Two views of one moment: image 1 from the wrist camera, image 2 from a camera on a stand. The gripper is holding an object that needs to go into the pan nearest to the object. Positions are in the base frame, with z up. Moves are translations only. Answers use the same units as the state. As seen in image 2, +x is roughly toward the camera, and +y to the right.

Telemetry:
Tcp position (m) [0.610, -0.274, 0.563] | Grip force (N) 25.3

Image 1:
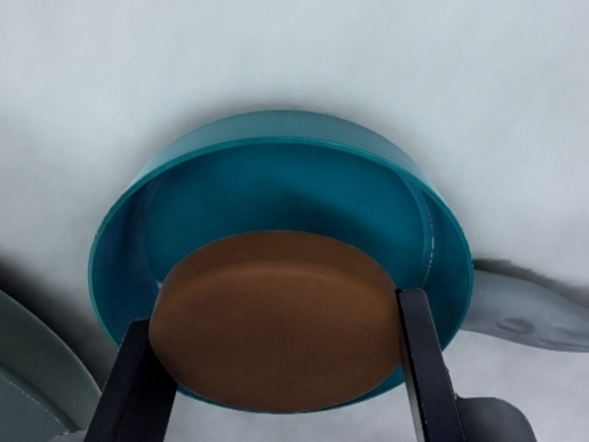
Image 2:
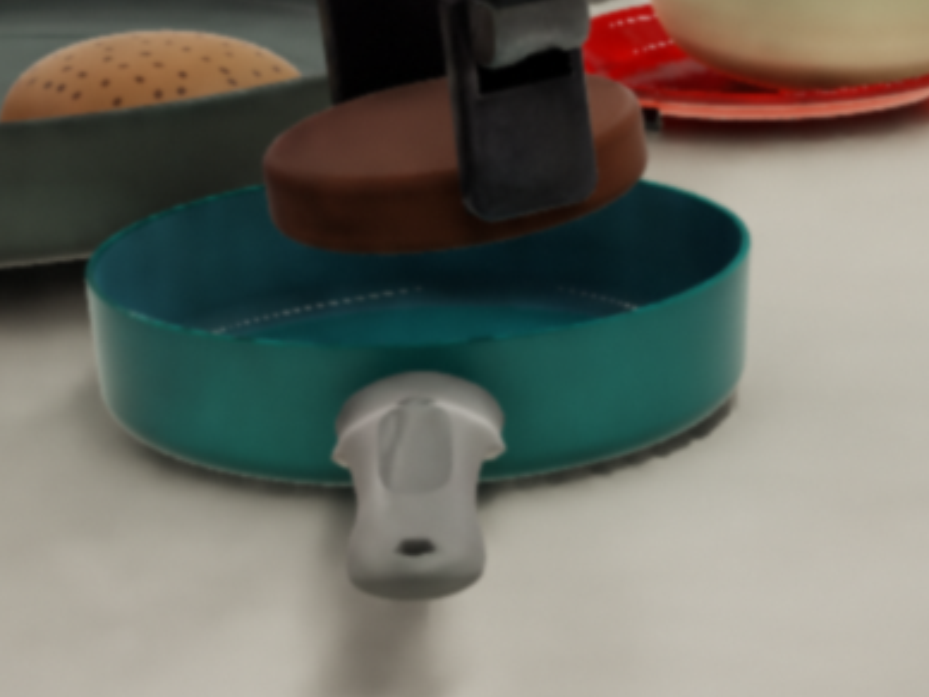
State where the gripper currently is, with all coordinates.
[0.610, -0.274, 0.563]

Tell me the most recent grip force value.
25.3 N

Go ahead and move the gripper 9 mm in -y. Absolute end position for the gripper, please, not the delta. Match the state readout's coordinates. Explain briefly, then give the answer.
Now at [0.610, -0.274, 0.563]
Move by [0.000, -0.009, 0.000]
x: 0.610 + 0.000 = 0.610
y: -0.274 - 0.009 = -0.283
z: 0.563 + 0.000 = 0.563
Answer: [0.610, -0.283, 0.563]
